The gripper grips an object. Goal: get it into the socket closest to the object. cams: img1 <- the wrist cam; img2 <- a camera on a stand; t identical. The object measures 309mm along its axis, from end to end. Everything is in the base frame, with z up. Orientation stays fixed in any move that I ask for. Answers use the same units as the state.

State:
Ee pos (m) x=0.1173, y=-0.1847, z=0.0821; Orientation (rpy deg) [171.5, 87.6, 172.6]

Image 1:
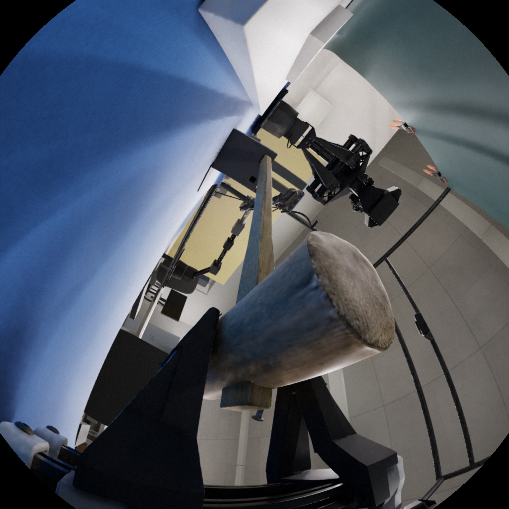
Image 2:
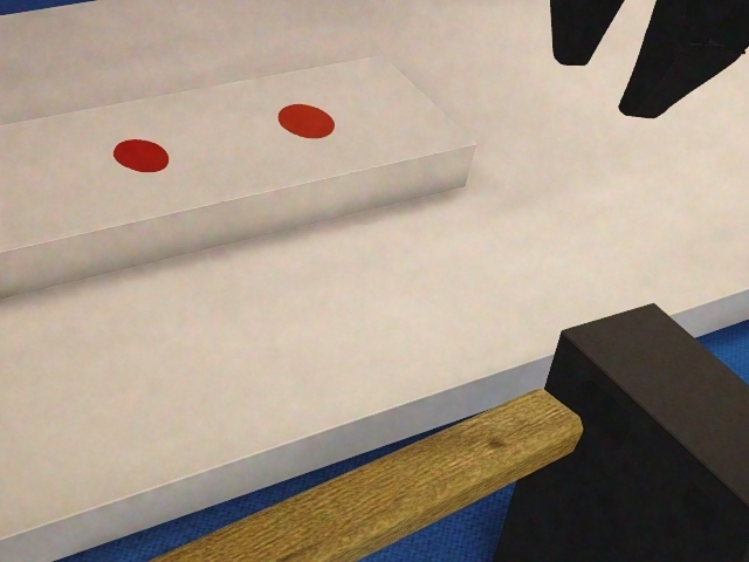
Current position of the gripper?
x=0.1173, y=-0.1847, z=0.0821
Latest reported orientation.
[171.5, 87.6, 172.6]
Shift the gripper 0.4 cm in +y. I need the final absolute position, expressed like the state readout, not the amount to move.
x=0.1173, y=-0.1807, z=0.0821
